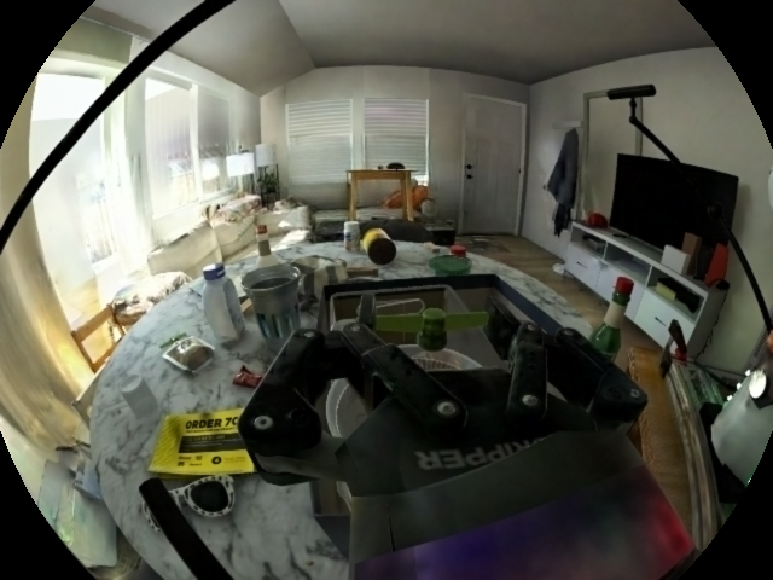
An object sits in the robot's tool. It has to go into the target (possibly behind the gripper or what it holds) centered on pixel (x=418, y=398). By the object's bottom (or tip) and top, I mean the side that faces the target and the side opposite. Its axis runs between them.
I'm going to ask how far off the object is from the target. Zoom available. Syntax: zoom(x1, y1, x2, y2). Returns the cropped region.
zoom(270, 270, 560, 560)
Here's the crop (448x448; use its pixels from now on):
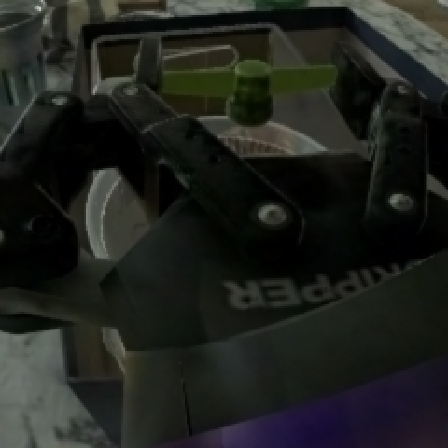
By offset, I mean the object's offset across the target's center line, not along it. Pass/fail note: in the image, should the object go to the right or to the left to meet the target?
To the left
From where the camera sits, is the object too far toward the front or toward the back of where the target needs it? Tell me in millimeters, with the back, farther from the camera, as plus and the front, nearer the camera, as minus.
+11.6 mm
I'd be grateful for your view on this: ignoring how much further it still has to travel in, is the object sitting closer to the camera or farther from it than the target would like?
farther
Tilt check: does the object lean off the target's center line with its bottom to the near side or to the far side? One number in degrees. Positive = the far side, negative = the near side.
+1
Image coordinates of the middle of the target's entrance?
(228, 198)
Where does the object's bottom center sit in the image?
(248, 116)
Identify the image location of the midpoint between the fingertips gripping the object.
(245, 55)
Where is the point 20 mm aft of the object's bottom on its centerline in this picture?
(252, 71)
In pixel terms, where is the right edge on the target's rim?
(359, 206)
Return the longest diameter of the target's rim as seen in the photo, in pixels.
265 px
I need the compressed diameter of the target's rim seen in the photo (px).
197 px
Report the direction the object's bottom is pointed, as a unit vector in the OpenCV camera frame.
[0.01, 0.90, 0.44]
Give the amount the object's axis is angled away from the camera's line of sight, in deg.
53°
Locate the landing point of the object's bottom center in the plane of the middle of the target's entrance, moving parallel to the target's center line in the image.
(242, 180)
